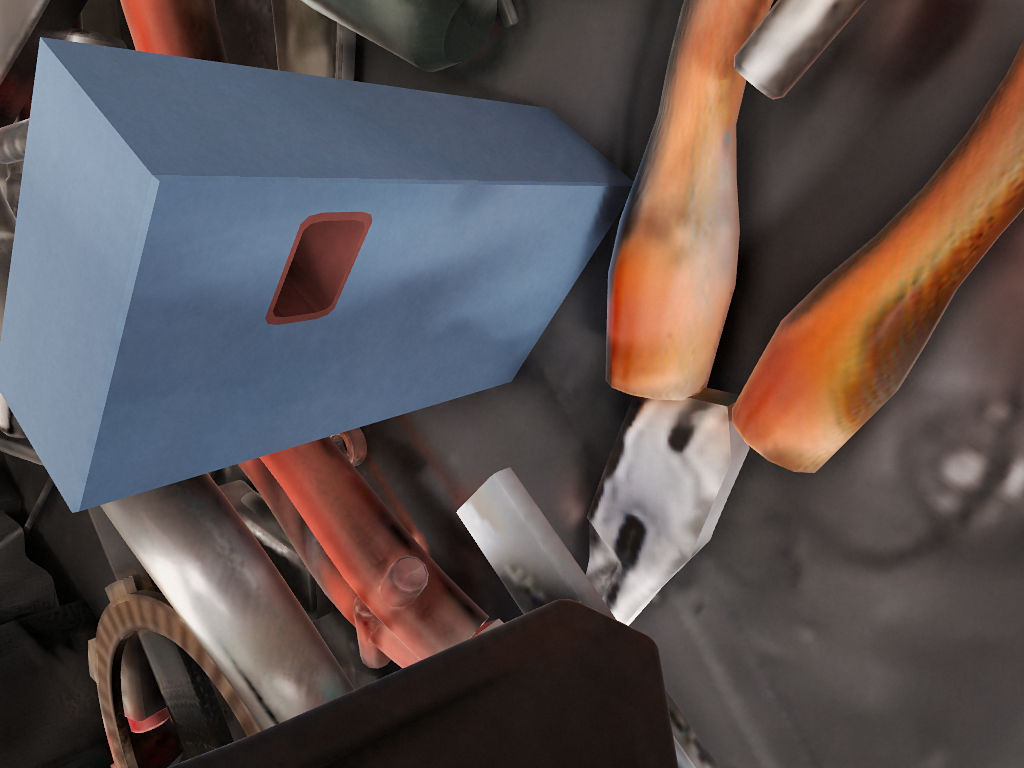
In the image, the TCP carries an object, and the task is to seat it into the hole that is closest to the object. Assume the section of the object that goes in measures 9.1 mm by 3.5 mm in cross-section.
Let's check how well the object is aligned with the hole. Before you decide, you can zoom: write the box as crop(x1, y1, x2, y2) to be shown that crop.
crop(160, 170, 660, 670)
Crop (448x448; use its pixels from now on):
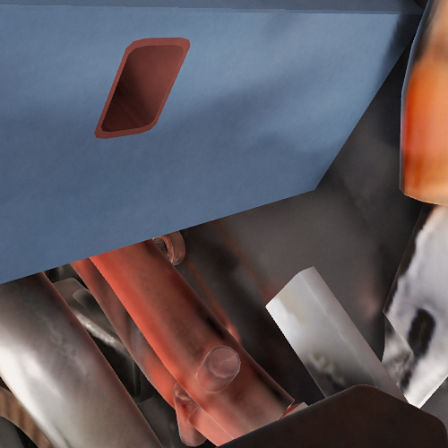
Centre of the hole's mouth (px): (142, 89)
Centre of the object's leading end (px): (289, 286)
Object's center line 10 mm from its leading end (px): (332, 350)
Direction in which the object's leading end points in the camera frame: [-0.57, -0.77, 0.29]
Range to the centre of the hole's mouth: 10.1 cm
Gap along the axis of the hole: 33.1 mm
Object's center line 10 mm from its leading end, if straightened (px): (338, 344)
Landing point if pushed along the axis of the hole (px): (150, 124)
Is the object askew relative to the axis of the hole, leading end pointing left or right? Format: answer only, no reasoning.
Right
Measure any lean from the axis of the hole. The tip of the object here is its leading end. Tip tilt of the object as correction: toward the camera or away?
As correction, the tip should be tilted 4° away from the camera.
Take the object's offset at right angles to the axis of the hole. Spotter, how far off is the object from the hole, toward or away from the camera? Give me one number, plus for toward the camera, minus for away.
-8.0 mm
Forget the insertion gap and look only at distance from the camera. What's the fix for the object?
Move it toward the camera.
